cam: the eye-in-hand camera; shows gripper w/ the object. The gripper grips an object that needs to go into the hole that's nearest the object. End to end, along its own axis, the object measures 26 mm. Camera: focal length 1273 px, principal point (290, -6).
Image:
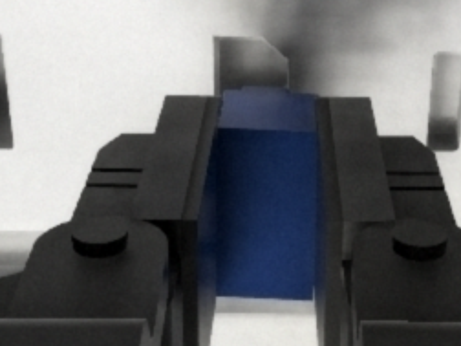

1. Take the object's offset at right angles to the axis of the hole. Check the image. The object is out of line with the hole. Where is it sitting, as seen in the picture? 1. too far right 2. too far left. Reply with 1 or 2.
1
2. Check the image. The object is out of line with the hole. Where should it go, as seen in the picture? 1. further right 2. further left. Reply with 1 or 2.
2
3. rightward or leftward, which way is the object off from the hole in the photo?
rightward
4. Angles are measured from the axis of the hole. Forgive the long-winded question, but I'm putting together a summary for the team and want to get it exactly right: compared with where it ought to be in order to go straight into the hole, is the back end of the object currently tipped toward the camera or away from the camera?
Toward
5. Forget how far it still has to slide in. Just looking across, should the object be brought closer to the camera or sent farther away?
closer
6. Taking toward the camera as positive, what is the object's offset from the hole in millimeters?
-5.2 mm
